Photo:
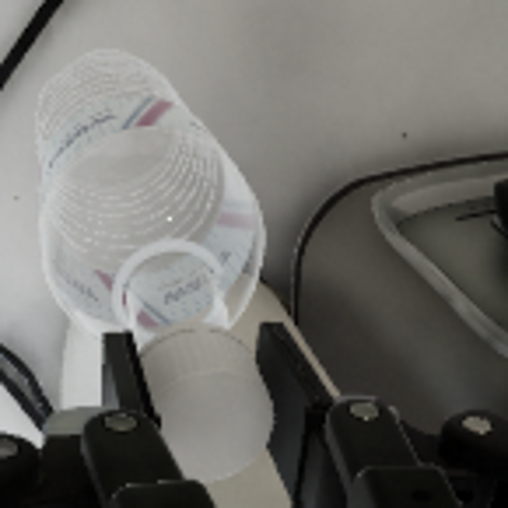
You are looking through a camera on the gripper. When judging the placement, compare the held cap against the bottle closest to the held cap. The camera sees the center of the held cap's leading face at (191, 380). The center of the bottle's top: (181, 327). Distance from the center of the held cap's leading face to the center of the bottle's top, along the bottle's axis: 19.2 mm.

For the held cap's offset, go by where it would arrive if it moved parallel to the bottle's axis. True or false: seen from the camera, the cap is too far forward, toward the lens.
False
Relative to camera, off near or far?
Far
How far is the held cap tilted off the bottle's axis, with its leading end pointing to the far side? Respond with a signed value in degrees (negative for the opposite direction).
0
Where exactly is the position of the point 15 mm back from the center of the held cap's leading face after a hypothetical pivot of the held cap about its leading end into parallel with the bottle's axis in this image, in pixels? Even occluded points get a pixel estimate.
(204, 422)
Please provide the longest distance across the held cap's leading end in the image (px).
130 px
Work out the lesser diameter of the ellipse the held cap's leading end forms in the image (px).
108 px
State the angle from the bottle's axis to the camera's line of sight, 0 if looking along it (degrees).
31 degrees
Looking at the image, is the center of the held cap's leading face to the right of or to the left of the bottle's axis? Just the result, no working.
left
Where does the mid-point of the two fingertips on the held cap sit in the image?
(191, 371)
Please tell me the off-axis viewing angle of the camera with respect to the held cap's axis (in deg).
34 degrees
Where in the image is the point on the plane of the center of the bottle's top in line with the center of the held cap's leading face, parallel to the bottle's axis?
(176, 335)
